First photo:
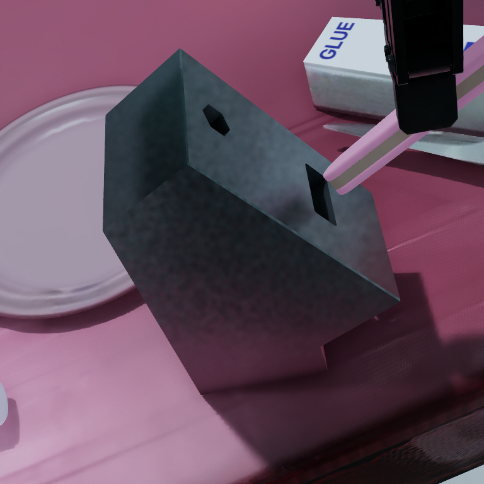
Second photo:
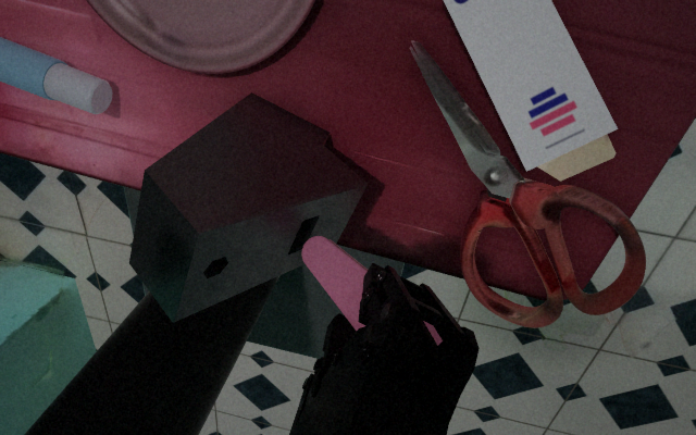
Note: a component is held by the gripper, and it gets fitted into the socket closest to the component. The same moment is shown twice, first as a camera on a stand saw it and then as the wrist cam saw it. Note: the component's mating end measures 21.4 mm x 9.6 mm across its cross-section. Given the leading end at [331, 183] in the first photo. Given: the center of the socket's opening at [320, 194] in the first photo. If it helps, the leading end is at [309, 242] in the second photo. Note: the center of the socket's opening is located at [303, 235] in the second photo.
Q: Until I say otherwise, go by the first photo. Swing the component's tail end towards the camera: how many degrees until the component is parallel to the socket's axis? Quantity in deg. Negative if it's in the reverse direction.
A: -1
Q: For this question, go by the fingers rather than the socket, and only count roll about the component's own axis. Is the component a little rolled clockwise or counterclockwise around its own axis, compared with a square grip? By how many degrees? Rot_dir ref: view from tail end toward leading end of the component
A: 19° clockwise
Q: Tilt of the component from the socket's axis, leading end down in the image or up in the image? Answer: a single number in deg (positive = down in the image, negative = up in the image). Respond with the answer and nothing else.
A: 4
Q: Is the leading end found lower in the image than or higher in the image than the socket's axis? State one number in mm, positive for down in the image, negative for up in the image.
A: -1.0
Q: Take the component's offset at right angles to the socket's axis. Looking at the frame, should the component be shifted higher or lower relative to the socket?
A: Lower
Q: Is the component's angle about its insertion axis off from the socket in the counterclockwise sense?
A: No.
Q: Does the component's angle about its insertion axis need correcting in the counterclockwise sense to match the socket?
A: Yes.
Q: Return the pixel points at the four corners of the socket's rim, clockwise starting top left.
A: [304, 162], [326, 178], [337, 227], [314, 211]
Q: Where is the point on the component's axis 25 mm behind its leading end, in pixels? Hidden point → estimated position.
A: [385, 141]
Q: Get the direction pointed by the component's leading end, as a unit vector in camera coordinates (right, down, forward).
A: [-0.67, 0.54, 0.51]
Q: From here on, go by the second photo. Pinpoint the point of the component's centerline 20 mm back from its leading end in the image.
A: [335, 269]
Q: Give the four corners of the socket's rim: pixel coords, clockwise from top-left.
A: [302, 220], [320, 215], [304, 248], [287, 255]
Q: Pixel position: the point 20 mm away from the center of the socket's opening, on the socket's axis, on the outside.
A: [329, 261]
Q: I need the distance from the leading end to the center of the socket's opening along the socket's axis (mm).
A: 5.9
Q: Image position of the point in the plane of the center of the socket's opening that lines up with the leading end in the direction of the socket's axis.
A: [302, 235]
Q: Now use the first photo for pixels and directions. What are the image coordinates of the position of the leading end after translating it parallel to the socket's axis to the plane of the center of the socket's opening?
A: [318, 192]
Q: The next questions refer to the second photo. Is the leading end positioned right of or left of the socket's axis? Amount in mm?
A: 0.3 mm left
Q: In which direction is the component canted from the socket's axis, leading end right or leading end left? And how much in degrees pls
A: 1° right
